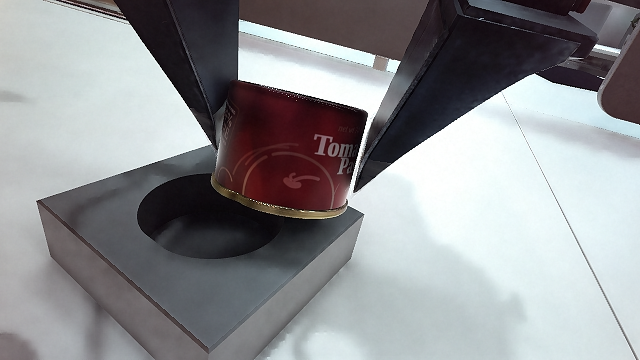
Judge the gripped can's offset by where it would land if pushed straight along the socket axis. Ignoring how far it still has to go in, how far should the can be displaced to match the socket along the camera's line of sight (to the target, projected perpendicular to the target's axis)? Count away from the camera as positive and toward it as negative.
-1.9 mm
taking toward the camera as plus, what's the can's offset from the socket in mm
-1.9 mm
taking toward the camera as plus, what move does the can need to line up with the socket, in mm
+1.9 mm
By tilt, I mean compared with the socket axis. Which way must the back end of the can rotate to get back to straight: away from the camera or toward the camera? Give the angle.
Toward the camera, 16°
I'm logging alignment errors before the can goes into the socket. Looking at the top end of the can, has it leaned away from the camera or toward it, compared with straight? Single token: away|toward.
away
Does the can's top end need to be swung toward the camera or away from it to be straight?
The top end needs to be swung toward the camera.
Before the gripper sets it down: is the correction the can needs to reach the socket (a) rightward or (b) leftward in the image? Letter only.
b
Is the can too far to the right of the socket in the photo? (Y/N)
Y
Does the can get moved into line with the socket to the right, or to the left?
left
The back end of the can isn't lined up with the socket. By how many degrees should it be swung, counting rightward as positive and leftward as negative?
-5°
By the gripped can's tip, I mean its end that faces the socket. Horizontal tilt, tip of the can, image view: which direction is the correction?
Right
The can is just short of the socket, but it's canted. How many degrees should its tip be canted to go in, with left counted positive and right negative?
-5°
